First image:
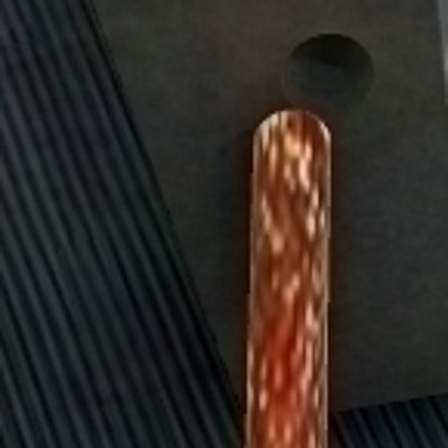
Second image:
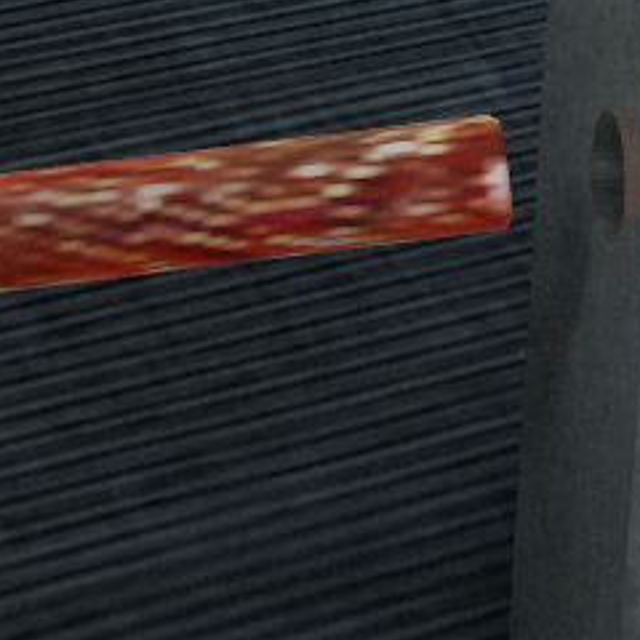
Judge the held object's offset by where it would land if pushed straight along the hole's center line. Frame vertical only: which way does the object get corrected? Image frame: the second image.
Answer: Toward the bottom
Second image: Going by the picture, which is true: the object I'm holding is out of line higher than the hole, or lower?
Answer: higher
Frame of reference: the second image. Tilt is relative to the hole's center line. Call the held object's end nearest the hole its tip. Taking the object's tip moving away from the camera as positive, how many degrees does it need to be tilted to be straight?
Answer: 5°
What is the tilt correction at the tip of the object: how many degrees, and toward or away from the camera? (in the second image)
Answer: 5° away from the camera
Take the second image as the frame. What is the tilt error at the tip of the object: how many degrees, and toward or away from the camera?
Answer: 5° toward the camera
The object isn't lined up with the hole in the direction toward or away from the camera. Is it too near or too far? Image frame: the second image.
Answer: Too far
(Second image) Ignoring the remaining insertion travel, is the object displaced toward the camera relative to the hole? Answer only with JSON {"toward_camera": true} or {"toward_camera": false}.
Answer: {"toward_camera": false}
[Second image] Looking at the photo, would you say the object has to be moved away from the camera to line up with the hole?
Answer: No
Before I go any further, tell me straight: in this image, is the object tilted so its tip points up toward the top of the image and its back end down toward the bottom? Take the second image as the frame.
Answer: Yes
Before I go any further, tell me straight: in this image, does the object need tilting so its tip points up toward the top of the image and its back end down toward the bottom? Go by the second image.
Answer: No
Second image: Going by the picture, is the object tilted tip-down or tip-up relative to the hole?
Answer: tip-up
